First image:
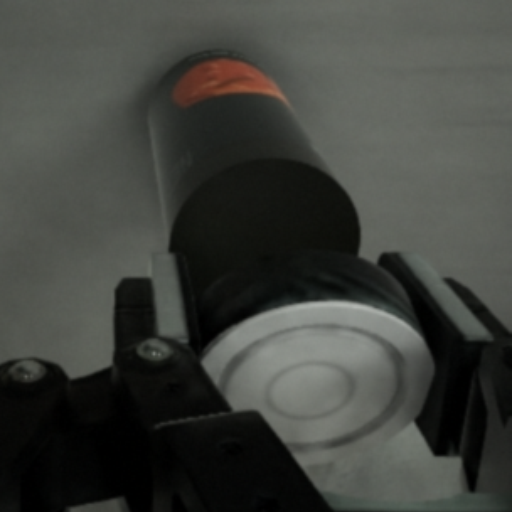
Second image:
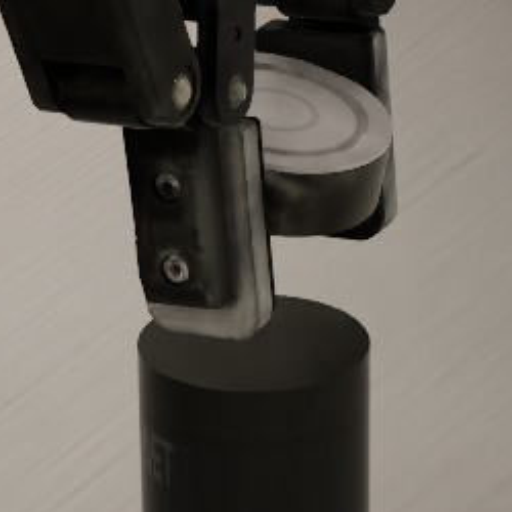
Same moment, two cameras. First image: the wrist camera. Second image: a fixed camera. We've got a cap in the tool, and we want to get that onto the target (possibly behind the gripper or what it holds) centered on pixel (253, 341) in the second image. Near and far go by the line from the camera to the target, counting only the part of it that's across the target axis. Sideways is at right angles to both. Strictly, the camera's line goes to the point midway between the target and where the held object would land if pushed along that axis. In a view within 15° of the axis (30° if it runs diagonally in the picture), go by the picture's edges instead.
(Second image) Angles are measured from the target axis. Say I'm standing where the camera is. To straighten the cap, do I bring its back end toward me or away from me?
Away
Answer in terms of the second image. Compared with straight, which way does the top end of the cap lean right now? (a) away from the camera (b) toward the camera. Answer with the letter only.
b
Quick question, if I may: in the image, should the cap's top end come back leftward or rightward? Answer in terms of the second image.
It should come back 11° leftward.
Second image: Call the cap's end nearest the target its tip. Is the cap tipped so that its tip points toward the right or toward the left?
Its tip points toward the left.
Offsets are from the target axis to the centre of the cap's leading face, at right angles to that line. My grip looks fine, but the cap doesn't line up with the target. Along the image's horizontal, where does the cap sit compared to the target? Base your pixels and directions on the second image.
To the right of it.
